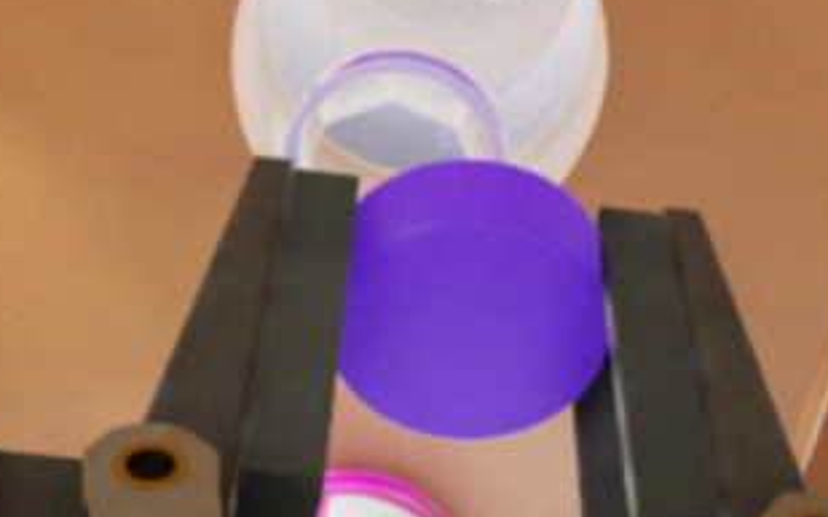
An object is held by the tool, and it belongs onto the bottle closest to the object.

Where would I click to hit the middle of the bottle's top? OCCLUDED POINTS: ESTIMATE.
[390, 187]
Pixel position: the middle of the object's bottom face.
[468, 274]
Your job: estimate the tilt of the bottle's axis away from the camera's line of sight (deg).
19 deg
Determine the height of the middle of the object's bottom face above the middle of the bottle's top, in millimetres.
34.2 mm
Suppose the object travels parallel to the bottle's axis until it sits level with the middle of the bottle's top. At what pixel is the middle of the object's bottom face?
[477, 181]
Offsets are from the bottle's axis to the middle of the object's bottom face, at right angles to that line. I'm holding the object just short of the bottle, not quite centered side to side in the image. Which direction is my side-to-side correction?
Leftward.
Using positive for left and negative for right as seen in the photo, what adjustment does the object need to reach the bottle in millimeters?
+11.5 mm
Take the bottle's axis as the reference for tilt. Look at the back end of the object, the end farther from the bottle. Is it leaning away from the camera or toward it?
Away
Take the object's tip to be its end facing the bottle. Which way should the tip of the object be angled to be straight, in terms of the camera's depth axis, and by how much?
Away from the camera, 15°
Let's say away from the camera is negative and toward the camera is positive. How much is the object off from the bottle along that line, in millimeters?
+2.9 mm
